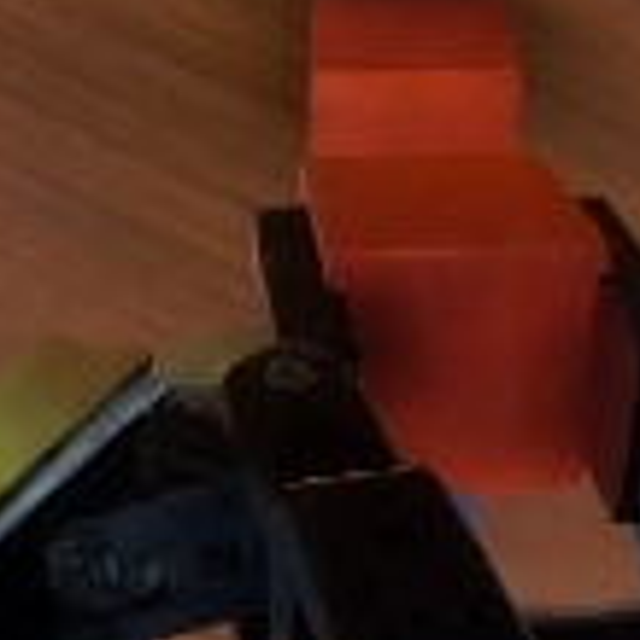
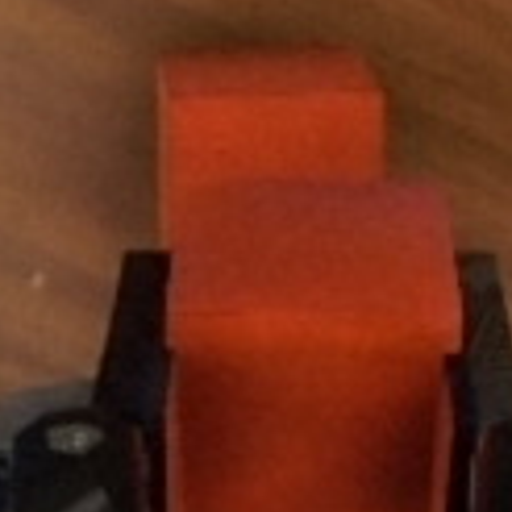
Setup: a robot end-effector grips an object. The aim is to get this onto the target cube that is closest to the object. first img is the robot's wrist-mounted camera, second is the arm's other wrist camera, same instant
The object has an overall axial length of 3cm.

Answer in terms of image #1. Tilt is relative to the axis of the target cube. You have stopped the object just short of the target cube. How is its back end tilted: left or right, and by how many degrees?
Right, 9°
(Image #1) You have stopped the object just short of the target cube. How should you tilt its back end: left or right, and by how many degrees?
Left, 9°
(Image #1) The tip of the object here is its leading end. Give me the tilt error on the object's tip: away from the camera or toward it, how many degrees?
Away from the camera, 8°
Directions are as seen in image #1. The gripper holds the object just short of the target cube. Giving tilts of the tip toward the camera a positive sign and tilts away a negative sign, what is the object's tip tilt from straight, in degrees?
-8°
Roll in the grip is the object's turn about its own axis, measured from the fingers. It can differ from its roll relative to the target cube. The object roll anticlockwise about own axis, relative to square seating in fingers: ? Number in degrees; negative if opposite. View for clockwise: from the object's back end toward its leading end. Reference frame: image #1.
-1
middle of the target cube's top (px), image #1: (411, 166)
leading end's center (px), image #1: (416, 265)
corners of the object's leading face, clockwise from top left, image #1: (298, 156), (540, 151), (523, 365), (294, 374)
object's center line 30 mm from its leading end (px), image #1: (465, 374)
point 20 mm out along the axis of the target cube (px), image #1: (416, 237)
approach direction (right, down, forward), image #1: [0.14, -0.43, 0.89]
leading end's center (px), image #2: (309, 286)
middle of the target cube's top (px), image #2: (277, 202)
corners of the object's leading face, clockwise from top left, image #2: (183, 174), (441, 179), (426, 390), (186, 385)
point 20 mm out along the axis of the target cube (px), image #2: (297, 256)
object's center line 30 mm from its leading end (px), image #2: (310, 438)
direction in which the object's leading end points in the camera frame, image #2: [0.02, -0.49, 0.87]
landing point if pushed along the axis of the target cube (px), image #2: (279, 207)
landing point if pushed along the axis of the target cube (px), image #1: (409, 161)
